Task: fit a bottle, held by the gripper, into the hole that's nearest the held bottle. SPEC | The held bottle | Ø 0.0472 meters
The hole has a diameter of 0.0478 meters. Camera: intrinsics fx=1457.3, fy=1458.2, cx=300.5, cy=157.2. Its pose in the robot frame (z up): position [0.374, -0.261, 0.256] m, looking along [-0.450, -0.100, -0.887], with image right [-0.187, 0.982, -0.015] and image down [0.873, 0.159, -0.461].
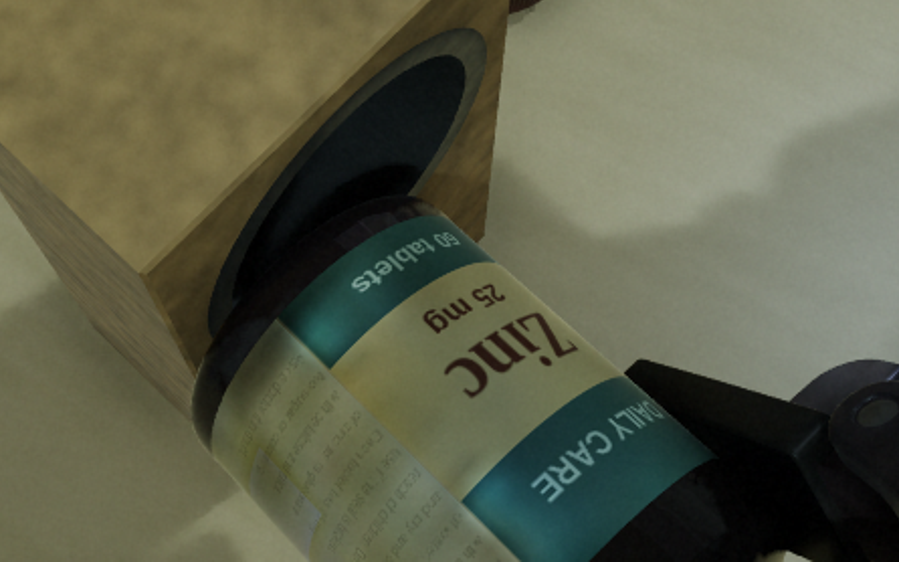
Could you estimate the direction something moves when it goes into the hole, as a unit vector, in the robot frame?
[-0.55, -0.83, 0.00]
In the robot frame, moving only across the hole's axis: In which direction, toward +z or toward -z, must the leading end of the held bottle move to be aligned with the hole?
+z
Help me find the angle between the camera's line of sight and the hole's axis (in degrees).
73 deg
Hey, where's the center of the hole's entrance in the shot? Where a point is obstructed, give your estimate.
[353, 191]
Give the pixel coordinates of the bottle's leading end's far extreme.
[353, 347]
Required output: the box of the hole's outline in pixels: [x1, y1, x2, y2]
[232, 55, 465, 320]
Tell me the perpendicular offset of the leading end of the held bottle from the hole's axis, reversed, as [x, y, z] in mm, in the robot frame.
[-12.4, 8.2, 10.2]
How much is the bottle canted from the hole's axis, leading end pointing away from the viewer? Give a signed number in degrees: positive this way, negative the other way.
8
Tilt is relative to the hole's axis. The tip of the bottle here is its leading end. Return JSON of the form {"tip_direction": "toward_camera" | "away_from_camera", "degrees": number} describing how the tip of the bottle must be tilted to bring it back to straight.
{"tip_direction": "toward_camera", "degrees": 8}
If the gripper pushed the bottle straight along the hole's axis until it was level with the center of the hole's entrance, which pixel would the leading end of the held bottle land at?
[281, 289]
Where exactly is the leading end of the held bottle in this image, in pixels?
[308, 313]
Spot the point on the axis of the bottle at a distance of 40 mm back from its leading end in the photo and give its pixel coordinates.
[509, 512]
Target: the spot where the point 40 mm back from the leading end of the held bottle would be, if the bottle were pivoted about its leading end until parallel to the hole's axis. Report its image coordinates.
[521, 507]
